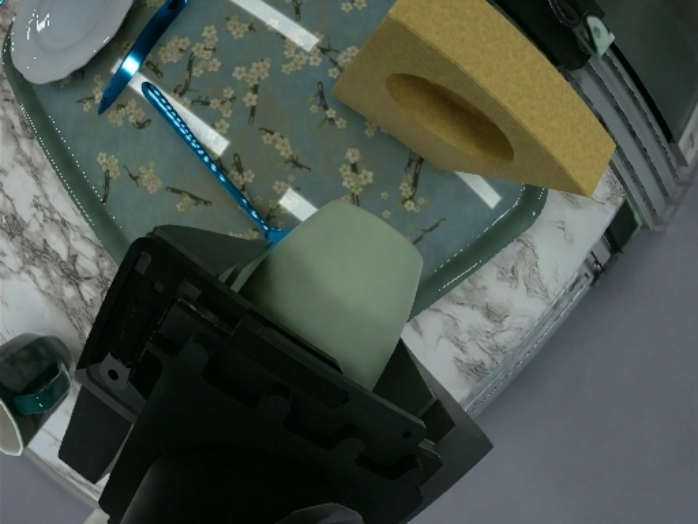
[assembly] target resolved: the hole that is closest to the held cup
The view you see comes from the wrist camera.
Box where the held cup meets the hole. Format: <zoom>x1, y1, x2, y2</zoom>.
<zoom>250, 0, 650, 400</zoom>
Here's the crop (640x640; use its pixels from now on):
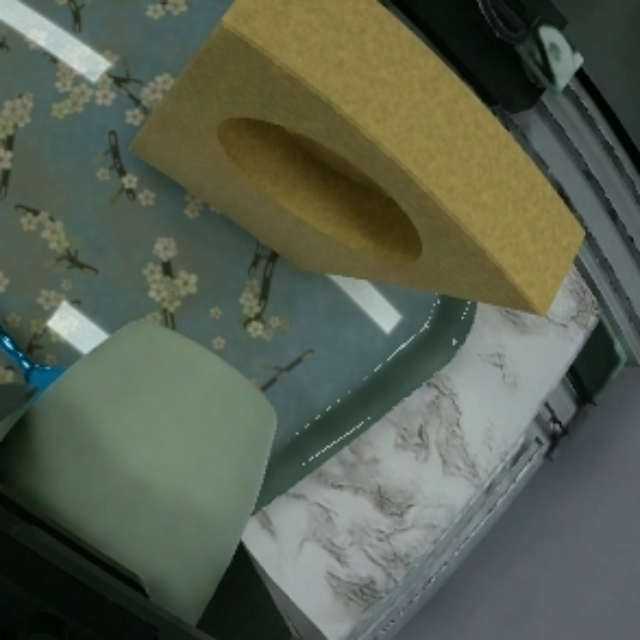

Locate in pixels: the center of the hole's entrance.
(317, 193)

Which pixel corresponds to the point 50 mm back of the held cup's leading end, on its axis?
(99, 527)

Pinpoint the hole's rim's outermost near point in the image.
(341, 156)

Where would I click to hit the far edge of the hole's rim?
(301, 218)

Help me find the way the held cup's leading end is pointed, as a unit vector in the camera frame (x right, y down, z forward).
[0.55, -0.82, 0.14]

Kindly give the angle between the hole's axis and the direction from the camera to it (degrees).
72 degrees

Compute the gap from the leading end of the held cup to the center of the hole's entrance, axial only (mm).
57.5 mm

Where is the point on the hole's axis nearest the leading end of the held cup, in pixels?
(199, 375)

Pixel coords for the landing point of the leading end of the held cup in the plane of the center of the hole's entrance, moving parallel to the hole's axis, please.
(312, 202)

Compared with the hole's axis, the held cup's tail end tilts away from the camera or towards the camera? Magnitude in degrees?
Towards, 18 degrees

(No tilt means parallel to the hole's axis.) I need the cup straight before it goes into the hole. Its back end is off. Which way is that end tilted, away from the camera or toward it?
Toward the camera.

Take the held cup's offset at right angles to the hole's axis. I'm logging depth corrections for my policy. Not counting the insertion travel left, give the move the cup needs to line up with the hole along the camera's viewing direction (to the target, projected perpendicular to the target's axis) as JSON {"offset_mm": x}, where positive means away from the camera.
{"offset_mm": -9.8}

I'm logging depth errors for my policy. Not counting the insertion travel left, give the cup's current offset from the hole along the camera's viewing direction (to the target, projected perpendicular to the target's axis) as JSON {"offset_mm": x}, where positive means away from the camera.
{"offset_mm": 9.8}
